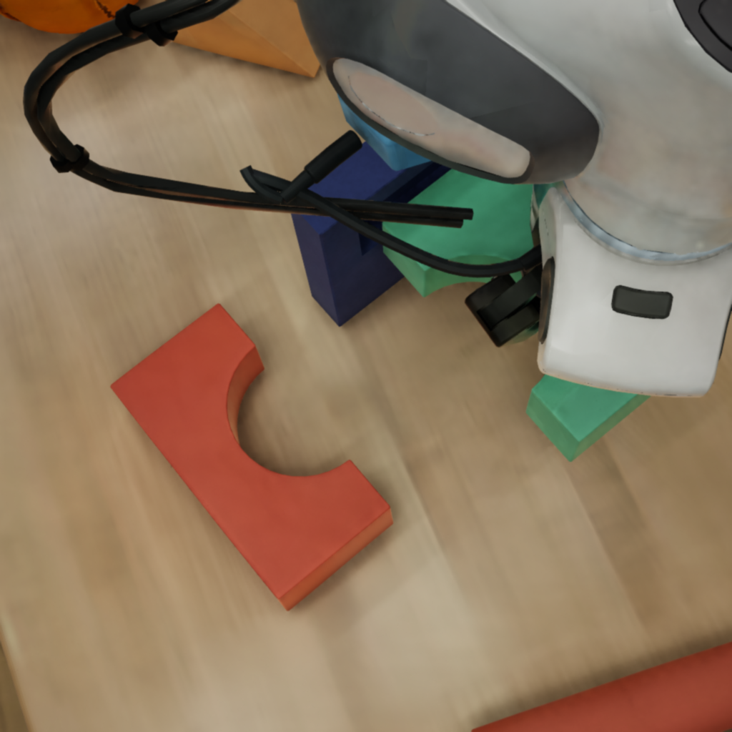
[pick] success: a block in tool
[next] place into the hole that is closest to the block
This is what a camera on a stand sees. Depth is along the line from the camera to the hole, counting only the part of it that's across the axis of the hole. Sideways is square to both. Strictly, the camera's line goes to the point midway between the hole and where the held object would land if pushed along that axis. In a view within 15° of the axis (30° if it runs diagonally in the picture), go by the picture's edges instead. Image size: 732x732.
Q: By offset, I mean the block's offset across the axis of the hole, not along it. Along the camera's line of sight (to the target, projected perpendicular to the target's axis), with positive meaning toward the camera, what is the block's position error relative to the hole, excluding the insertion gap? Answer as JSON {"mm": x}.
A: {"mm": -14}

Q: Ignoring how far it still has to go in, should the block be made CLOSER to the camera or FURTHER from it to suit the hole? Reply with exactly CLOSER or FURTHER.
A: CLOSER

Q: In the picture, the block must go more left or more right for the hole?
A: More left

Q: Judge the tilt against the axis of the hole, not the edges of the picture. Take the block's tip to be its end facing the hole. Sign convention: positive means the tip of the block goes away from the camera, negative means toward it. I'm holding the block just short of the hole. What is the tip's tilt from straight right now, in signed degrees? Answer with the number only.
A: -2
